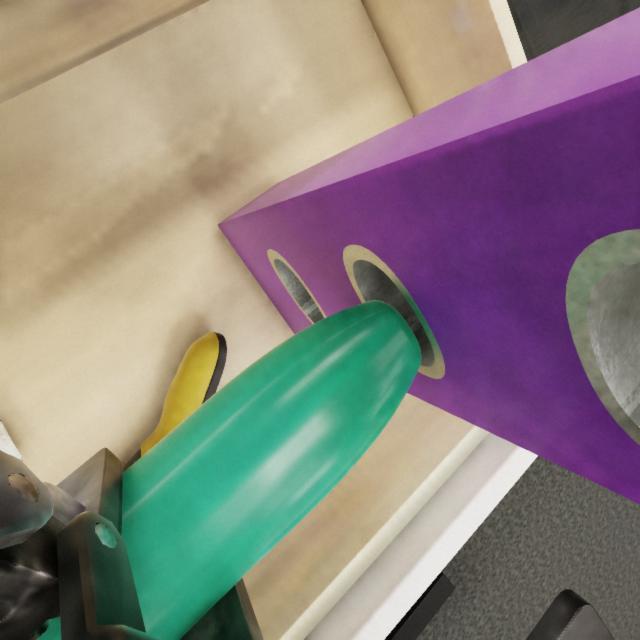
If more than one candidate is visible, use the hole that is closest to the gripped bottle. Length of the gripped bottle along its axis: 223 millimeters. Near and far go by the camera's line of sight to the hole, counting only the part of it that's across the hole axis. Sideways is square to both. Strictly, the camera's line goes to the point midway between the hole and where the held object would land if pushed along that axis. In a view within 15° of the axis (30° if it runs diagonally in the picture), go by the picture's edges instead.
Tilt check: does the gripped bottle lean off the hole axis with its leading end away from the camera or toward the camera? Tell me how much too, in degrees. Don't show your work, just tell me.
3° toward
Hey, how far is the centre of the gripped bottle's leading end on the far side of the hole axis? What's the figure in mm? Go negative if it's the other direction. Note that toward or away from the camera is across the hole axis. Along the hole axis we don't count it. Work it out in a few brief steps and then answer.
Leading end at [403, 327], hole at [393, 315]
Gap along the axis ≈ 0.8 mm
Pushed straight in, it lands at [405, 325]
Its miss has a component of 1.9 px toward the camera
Scale that way ≈ 1.27 px/mm
Offset = 1.9 / 1.27 = 1.5 mm
So: -1.5
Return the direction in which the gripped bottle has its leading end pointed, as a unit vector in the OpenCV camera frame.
[0.75, -0.63, 0.21]
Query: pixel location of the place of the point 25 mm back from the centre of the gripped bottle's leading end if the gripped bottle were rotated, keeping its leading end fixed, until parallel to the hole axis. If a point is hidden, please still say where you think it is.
[346, 378]
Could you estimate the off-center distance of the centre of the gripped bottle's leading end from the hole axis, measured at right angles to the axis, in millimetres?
5.0
